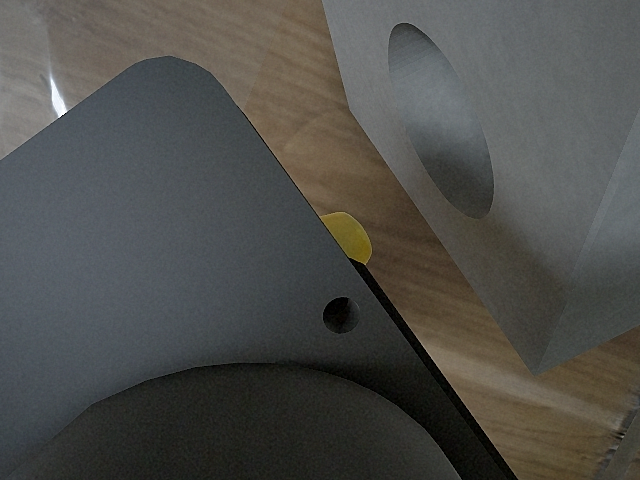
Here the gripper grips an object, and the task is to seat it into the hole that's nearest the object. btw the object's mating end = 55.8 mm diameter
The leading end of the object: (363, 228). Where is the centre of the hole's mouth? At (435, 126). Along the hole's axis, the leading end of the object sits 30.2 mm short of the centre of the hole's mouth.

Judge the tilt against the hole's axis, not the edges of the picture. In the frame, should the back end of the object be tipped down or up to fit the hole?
up
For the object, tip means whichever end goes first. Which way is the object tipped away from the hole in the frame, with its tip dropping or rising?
rising
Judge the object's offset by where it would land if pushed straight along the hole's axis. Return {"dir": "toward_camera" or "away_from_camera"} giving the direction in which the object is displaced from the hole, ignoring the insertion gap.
{"dir": "away_from_camera"}
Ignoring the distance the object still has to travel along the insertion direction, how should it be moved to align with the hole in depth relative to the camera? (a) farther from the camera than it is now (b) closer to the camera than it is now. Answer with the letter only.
b
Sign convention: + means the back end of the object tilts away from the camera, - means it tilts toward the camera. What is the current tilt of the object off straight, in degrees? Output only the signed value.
+4
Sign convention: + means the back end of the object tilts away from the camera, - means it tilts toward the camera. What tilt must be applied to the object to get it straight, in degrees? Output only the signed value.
-4
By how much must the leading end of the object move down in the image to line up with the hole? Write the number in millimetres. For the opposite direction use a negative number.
-17.5
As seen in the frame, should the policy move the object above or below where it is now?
Above
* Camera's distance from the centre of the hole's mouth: 14.4 cm
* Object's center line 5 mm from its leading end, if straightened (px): (348, 235)
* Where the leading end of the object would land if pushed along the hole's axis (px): (453, 184)
